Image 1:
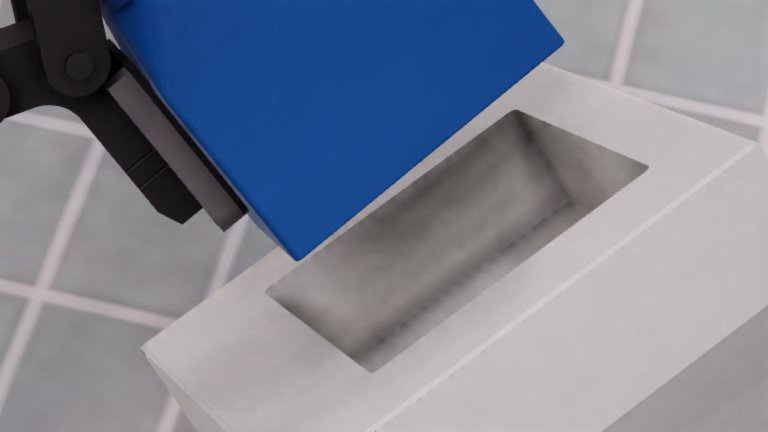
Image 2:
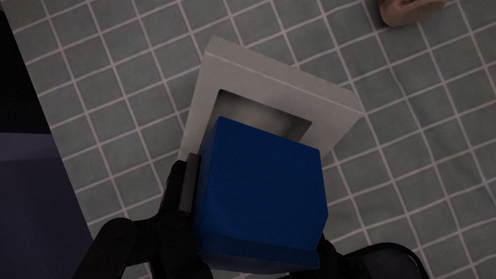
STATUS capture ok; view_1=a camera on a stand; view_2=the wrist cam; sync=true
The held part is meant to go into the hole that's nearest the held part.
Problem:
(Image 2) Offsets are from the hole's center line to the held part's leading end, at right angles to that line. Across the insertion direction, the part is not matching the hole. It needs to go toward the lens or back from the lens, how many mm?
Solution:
Back from the lens, 4.6 mm.

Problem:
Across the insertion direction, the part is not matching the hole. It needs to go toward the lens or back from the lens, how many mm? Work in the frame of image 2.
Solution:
Back from the lens, 4.6 mm.

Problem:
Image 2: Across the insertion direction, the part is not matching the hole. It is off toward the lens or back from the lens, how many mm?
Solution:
Toward the lens, 4.6 mm.

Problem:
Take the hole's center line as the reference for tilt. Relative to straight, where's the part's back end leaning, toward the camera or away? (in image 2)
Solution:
It's leaning away from the camera.

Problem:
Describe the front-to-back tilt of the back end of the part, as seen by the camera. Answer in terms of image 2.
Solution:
Leaning away from the camera

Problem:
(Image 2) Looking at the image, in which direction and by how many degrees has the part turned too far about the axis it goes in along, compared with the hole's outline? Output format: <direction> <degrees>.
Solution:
clockwise 5

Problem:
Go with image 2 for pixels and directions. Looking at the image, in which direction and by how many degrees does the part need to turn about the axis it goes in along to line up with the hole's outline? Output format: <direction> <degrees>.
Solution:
counterclockwise 5

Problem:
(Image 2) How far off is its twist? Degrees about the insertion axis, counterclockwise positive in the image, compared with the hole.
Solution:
-5
